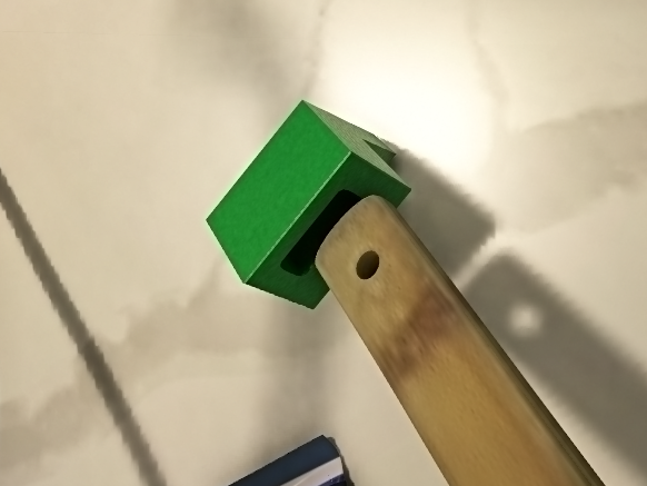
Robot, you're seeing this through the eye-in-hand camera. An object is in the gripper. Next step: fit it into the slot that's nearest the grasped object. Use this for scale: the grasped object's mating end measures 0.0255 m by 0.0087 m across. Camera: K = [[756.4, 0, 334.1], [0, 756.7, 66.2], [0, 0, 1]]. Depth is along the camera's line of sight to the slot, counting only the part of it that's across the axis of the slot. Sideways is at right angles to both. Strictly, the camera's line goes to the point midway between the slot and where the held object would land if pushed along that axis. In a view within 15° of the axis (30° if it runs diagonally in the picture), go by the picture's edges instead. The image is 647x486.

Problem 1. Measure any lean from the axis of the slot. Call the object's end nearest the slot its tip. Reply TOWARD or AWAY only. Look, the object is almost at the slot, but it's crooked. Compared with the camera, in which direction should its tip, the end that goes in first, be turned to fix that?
TOWARD
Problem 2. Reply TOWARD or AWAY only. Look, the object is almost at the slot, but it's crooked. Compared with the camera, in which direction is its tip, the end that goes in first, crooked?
AWAY
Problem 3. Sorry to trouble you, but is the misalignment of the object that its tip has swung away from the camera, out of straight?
Yes
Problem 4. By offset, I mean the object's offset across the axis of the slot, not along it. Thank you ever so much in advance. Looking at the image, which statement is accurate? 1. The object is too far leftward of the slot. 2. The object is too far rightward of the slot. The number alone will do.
2
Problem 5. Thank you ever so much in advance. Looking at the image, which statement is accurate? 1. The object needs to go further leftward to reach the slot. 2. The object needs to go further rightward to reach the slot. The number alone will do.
1
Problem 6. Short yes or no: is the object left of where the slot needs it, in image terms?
No
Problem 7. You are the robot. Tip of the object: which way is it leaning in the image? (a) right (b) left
a
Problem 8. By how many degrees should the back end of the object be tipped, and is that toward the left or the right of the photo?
3.6°, toward the right.
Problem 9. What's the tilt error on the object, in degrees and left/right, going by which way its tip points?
3.6° right
